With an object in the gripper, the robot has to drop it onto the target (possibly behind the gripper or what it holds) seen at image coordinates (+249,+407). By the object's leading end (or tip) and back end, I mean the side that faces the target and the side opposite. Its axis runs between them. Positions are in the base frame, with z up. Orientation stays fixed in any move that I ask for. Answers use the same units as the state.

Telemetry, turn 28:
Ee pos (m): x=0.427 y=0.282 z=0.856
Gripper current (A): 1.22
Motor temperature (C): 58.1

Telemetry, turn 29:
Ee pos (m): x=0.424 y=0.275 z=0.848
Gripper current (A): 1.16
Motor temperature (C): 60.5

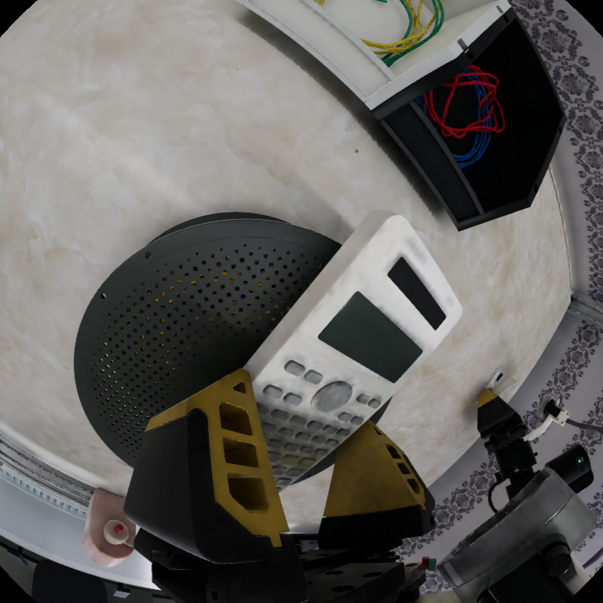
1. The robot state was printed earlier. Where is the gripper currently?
x=0.424 y=0.275 z=0.848
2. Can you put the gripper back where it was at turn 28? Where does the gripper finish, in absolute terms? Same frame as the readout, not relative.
x=0.427 y=0.282 z=0.856
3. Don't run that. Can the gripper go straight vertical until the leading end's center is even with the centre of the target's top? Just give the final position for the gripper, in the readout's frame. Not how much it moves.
x=0.424 y=0.275 z=0.828
